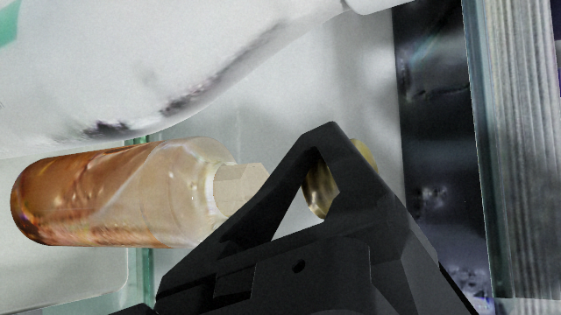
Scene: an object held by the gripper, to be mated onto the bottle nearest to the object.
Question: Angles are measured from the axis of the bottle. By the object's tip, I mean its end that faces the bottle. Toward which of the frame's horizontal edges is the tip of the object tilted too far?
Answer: Toward the bottom edge

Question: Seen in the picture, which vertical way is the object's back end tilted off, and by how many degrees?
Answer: Up, 7.4°

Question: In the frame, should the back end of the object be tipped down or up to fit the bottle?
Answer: down
